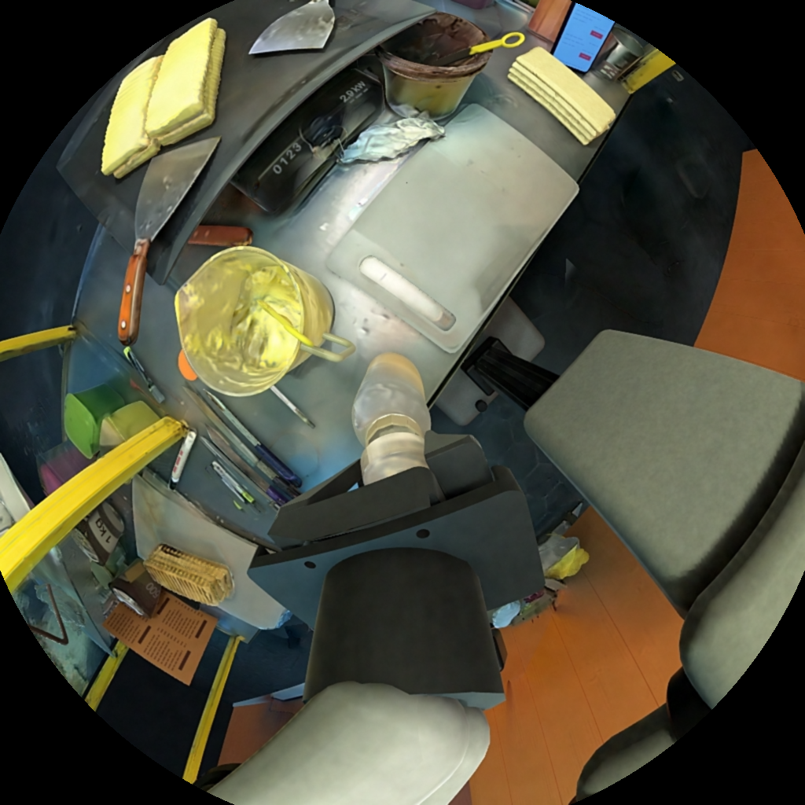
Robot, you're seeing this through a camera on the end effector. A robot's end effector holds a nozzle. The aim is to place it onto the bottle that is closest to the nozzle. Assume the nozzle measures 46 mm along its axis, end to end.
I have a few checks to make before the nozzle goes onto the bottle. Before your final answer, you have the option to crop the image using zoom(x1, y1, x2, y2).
zoom(330, 380, 450, 500)
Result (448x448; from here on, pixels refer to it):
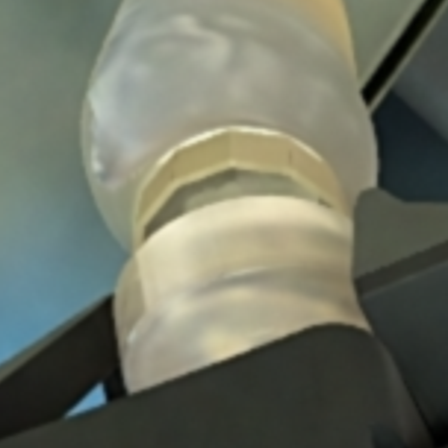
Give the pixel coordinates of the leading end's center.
[246, 289]
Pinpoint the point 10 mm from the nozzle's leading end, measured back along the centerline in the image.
[254, 335]
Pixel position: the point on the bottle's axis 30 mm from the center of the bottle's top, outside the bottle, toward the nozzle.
[246, 360]
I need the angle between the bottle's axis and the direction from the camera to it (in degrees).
27°
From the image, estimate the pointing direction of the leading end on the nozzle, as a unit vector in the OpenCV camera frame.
[-0.13, -0.60, 0.79]
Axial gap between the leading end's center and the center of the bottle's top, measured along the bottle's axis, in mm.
8.0 mm
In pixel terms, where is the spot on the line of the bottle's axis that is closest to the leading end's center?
[244, 289]
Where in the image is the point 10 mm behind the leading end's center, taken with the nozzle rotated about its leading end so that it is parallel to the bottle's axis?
[247, 319]
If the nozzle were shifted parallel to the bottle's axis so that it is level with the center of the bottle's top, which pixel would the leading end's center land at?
[246, 267]
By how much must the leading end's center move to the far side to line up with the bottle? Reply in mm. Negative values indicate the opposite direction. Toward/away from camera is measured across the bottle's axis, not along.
0.0
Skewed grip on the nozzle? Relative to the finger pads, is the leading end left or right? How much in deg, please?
Right, 1°
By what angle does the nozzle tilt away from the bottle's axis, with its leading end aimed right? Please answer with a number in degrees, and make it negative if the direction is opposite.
-6
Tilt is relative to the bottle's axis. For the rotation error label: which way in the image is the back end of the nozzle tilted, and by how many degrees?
Right, 6°
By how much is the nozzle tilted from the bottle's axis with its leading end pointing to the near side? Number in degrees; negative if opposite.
19
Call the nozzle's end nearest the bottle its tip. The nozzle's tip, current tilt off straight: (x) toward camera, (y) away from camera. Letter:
x
